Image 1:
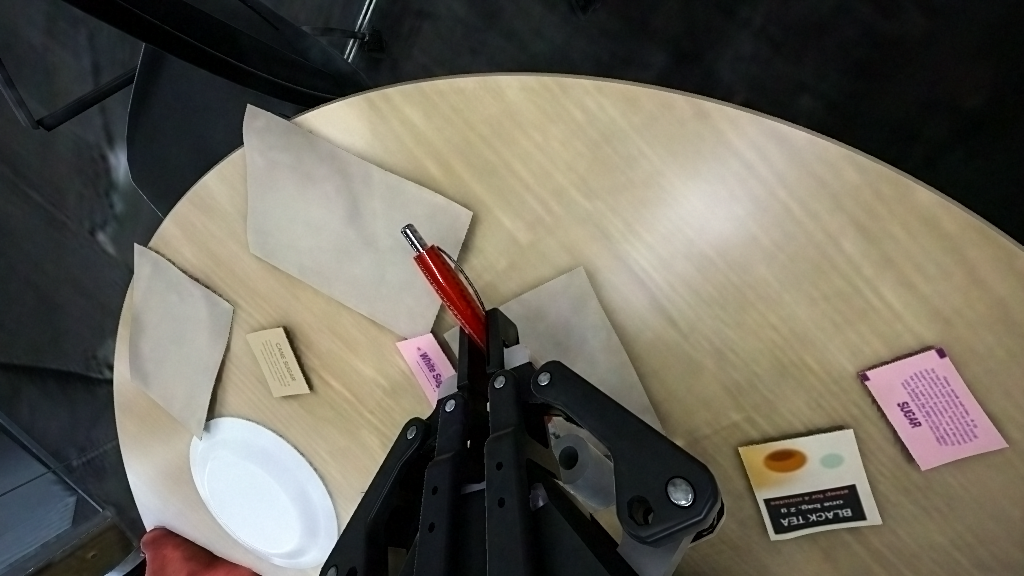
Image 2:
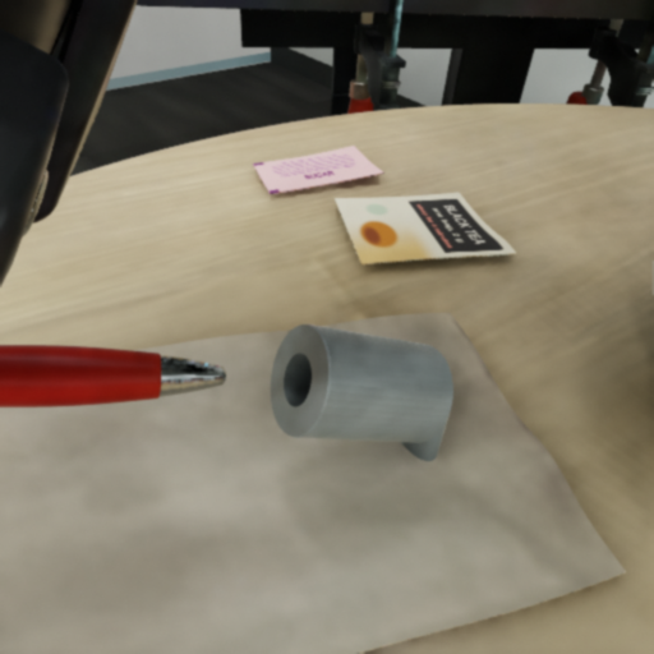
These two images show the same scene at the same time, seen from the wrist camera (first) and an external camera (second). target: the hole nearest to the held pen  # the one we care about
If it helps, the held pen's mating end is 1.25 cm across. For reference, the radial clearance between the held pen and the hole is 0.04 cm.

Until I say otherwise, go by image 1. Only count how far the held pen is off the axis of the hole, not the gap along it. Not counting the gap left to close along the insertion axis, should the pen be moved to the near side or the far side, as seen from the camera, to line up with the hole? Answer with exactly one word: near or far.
near

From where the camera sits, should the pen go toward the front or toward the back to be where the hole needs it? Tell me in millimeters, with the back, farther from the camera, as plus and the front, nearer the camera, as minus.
-0.8 mm

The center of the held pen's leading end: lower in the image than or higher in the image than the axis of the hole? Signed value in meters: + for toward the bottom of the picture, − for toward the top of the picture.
-0.0054

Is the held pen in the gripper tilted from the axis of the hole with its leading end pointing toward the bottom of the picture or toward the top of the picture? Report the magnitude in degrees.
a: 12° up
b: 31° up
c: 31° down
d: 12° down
d

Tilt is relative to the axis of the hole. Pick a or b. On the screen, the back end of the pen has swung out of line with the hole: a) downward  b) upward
b

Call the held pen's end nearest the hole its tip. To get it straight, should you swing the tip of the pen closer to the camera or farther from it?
farther

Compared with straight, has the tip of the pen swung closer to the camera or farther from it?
closer
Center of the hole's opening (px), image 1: (568,457)
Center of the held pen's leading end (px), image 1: (557,436)
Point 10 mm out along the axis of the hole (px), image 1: (559,450)
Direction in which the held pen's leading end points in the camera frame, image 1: [0.51, 0.80, 0.31]
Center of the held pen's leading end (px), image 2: (224,375)
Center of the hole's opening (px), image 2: (297,379)
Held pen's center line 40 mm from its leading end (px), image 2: (36,375)
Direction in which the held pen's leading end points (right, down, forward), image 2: [0.93, 0.03, 0.37]
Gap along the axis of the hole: 0.0168 m
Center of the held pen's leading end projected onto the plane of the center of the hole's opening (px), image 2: (286,382)
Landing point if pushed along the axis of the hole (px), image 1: (572,448)

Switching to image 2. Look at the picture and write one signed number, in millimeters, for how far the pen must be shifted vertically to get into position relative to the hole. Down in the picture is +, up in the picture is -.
-0.8 mm

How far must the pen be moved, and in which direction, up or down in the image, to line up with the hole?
0.8 mm up
